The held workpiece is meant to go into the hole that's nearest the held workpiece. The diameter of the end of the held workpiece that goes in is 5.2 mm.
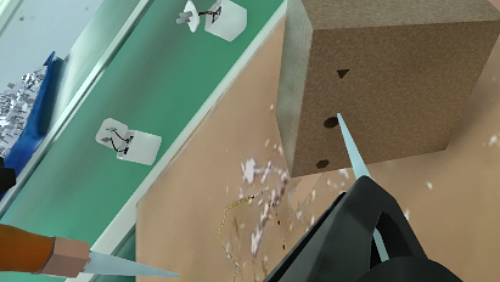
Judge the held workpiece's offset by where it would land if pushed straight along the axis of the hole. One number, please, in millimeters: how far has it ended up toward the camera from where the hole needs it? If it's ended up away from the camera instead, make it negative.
+7.1 mm

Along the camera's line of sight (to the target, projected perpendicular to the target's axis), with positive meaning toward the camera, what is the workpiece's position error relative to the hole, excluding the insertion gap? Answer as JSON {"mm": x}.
{"mm": 7.1}

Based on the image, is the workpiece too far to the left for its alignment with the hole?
No

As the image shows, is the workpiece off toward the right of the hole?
Yes
